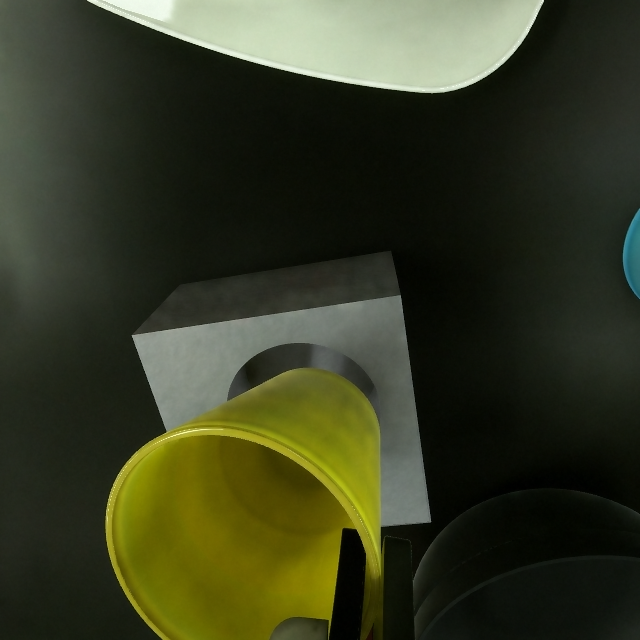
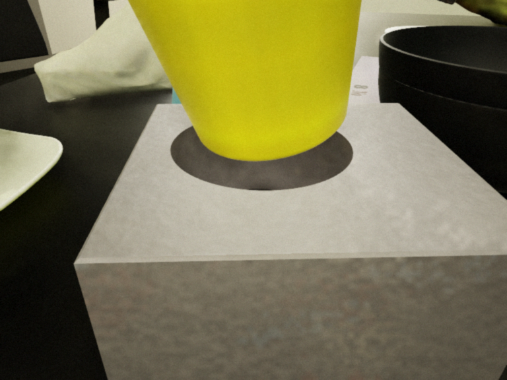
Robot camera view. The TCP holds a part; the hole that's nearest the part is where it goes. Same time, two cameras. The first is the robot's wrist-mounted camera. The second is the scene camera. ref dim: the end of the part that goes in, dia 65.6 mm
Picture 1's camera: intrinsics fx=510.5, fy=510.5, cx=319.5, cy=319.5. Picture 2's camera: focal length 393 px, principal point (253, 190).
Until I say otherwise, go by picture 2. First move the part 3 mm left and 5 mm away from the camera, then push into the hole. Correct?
Not yet. That move goes the wrong way. Tilt the part's tail end 11° right and 10° away from the camera, pivoting on its leading end. Shift the part 3 mm left and 5 mm toward the camera. Then push it straight in.
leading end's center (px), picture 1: (315, 429)
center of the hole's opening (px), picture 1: (303, 412)
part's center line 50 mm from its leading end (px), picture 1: (274, 495)
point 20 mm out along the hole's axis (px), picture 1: (298, 440)
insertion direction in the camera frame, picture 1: [0.07, -0.40, 0.91]
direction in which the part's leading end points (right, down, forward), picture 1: [0.25, -0.23, 0.94]
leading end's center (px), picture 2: (271, 118)
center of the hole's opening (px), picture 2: (261, 144)
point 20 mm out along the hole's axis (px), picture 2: (262, 90)
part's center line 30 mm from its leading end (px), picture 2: (256, 37)
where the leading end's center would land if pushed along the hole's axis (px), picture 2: (270, 138)
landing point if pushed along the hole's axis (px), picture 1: (316, 417)
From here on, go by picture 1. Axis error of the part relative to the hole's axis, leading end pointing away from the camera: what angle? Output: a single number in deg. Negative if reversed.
8
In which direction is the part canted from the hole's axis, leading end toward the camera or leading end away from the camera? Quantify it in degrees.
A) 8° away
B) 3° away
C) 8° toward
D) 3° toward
A
